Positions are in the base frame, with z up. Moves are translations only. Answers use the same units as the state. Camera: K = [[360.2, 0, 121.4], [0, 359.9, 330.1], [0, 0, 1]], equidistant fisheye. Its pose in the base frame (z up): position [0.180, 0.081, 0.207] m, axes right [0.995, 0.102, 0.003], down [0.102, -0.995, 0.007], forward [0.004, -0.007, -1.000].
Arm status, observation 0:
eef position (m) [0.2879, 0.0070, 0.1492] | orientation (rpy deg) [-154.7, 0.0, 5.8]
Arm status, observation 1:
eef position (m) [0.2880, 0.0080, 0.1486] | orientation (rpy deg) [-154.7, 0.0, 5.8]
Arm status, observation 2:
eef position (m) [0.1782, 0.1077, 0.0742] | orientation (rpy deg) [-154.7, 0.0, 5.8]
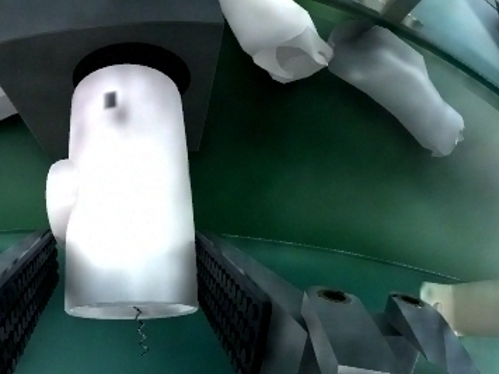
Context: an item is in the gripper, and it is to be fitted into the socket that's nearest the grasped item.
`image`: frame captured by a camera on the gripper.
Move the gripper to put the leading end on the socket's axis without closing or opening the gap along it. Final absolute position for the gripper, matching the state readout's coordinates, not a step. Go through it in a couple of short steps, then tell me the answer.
Now at [0.1782, 0.1077, 0.0742]
Move by [0.0026, 0.0003, -0.0066]
x: 0.1782 + 0.0026 = 0.1808
y: 0.1077 + 0.0003 = 0.1080
z: 0.0742 - 0.0066 = 0.0676
So: [0.1808, 0.1080, 0.0676]

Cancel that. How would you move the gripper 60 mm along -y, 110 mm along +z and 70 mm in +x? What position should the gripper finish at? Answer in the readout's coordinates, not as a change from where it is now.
[0.2482, 0.0477, 0.1842]

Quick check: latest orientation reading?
[-154.7, 0.0, 5.8]
